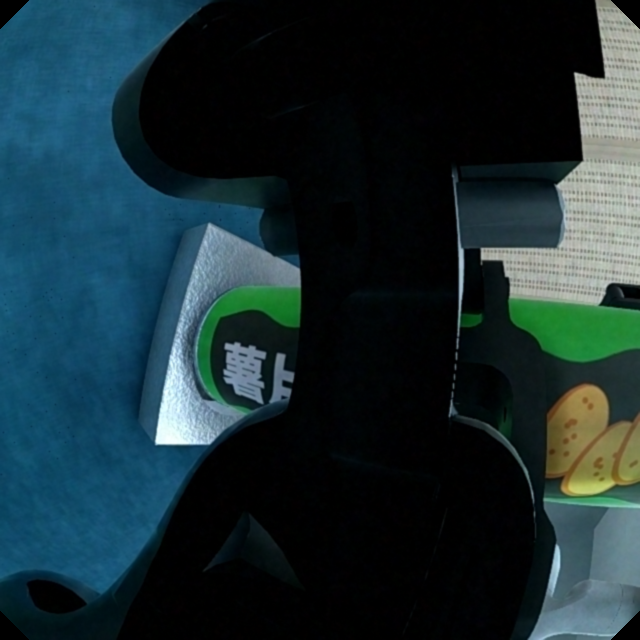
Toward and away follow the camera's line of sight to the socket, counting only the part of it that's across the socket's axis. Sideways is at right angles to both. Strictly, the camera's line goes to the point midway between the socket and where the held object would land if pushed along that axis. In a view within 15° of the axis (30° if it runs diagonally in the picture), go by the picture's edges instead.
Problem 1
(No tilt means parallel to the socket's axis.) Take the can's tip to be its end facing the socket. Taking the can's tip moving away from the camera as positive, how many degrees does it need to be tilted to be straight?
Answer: 5°
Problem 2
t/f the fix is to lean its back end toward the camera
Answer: true
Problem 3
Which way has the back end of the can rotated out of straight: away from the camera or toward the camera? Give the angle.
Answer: Away from the camera, 5°
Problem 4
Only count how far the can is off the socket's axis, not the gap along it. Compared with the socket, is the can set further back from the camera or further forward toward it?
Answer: Further forward
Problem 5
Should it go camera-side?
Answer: No.
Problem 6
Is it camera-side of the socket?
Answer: Yes.
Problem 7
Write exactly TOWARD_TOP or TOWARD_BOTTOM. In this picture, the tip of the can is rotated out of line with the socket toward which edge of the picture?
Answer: TOWARD_BOTTOM
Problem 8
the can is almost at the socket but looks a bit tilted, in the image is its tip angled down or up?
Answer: its tip is angled down.
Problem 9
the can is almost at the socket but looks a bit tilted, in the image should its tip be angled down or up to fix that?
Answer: its tip should be angled up.
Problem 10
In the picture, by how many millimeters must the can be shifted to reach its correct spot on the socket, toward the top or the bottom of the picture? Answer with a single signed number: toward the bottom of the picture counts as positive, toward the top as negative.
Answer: +7 mm
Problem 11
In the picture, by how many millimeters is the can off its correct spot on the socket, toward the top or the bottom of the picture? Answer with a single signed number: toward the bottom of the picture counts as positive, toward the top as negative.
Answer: -7 mm
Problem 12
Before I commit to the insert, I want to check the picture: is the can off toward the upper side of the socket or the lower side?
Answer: It's off toward the upper side in the picture.
